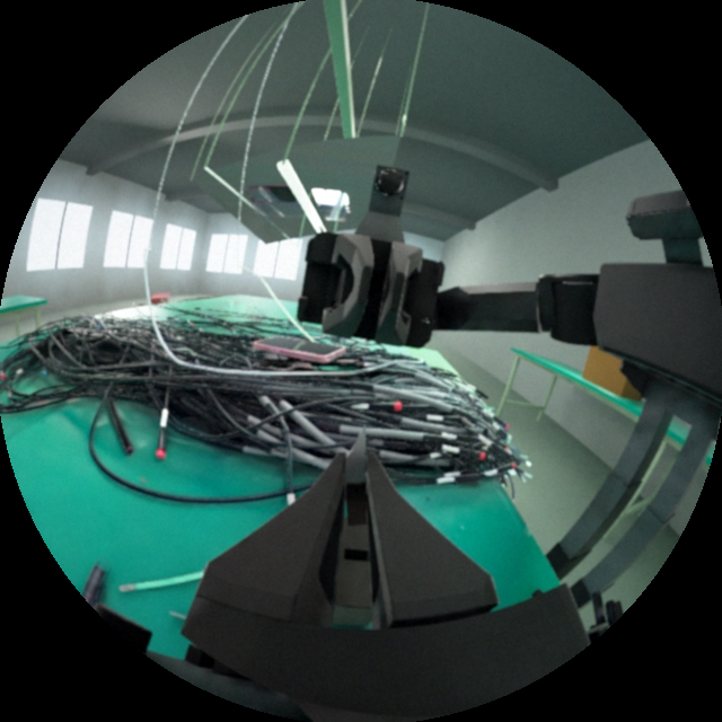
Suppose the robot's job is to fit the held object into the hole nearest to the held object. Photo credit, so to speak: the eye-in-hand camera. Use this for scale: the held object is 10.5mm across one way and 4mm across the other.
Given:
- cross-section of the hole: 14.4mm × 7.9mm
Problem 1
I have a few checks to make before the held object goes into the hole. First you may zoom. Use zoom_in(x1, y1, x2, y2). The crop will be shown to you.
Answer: zoom_in(290, 480, 410, 600)
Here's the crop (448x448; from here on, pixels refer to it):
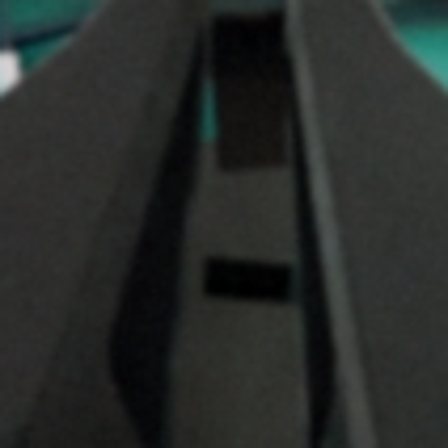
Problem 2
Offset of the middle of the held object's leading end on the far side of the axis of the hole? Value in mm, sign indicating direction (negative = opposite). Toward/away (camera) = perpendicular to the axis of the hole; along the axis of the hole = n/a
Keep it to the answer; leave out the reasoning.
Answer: +5.5
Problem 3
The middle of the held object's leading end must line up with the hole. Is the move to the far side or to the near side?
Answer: Near side
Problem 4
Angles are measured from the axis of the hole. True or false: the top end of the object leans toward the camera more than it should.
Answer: True
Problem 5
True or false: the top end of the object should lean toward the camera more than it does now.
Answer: False
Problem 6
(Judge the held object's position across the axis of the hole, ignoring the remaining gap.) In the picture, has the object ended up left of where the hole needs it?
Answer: Yes
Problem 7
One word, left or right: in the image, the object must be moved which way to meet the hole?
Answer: right
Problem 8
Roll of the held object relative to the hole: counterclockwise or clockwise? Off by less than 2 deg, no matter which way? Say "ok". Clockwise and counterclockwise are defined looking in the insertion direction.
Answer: Counterclockwise
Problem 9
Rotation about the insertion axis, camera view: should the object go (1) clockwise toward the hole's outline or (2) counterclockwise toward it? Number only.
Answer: 1
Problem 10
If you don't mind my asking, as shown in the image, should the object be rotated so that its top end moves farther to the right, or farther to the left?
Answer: Its top end should move 10° farther to the right.
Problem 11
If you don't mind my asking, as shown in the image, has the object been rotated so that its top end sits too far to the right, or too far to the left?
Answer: Its top end sits 10° too far to the left.
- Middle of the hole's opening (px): [251, 280]
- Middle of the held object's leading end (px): [253, 163]
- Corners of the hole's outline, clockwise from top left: [204, 254], [298, 264], [299, 305], [202, 296]
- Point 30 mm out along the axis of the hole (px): [292, 173]
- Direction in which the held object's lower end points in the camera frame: [0.00, 0.95, 0.32]
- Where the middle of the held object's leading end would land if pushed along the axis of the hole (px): [227, 244]
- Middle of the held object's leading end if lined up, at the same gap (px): [281, 202]
